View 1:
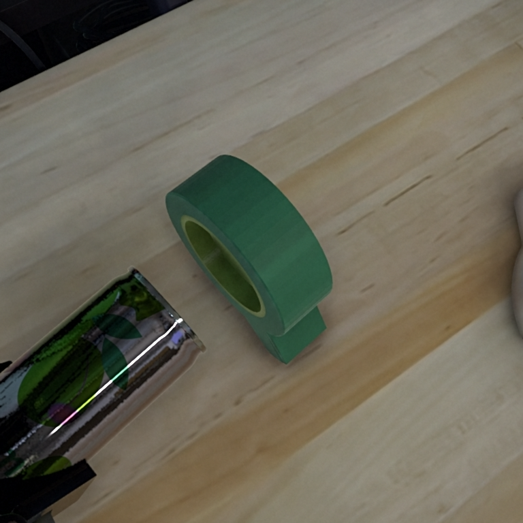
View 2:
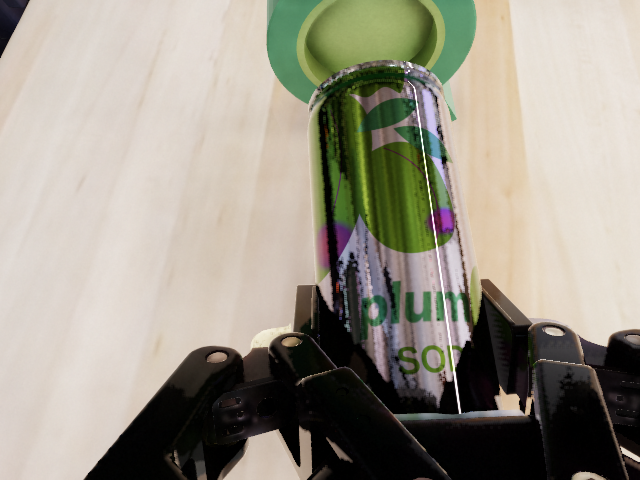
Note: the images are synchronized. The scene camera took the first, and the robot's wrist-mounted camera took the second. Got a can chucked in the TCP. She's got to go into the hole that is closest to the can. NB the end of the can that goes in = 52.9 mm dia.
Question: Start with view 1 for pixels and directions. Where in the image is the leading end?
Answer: (169, 307)

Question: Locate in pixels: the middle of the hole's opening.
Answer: (222, 267)

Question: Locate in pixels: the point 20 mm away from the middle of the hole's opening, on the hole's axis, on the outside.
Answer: (189, 294)

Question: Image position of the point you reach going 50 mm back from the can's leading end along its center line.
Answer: (82, 384)

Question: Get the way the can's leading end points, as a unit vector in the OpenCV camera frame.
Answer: [0.73, -0.65, 0.21]

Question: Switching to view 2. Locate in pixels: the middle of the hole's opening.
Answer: (370, 48)

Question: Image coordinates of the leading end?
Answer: (375, 106)

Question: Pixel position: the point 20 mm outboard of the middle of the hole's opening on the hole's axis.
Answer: (374, 85)

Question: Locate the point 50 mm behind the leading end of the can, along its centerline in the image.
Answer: (389, 226)

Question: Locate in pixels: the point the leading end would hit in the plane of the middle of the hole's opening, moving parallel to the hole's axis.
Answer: (368, 48)

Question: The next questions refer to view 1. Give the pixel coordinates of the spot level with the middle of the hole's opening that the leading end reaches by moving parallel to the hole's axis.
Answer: (221, 266)

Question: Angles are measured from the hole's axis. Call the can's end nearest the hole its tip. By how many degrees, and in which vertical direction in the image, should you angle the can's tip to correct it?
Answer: 2° down

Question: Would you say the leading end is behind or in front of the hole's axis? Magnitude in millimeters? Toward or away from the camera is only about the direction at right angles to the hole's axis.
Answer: 0.0 mm

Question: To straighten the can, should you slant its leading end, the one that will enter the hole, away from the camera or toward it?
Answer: away

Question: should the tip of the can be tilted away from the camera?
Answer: yes
